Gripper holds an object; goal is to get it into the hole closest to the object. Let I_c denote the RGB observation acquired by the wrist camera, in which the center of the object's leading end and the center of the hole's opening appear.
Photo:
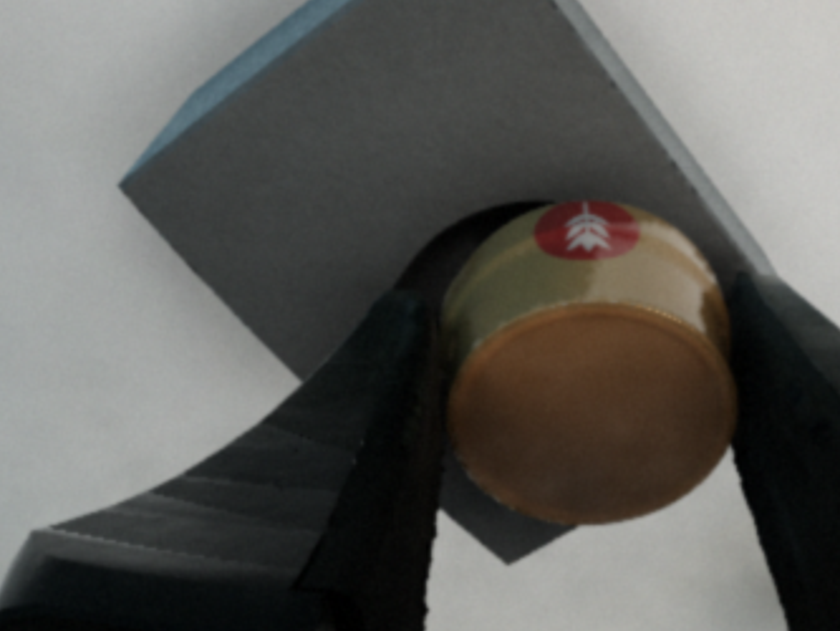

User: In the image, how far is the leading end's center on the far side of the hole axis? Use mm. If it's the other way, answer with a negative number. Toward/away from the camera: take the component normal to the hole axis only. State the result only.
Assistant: -3.5
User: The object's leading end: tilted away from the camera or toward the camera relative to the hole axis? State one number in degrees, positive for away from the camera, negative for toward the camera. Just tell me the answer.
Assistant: +1
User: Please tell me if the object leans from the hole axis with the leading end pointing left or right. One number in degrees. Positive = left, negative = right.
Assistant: -3
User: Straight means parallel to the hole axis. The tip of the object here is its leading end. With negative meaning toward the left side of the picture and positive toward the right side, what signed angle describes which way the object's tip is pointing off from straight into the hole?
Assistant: +3°
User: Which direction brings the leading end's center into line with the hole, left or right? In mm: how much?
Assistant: Left, 6.8 mm
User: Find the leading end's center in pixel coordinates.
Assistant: (583, 322)
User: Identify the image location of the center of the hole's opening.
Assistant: (533, 338)
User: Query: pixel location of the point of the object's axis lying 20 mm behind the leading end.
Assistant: (592, 416)
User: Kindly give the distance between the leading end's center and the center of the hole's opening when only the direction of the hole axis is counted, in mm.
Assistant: 3.4 mm
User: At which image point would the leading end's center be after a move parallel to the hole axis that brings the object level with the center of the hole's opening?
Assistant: (580, 309)
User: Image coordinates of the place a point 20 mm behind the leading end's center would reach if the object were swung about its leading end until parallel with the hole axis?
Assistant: (602, 416)
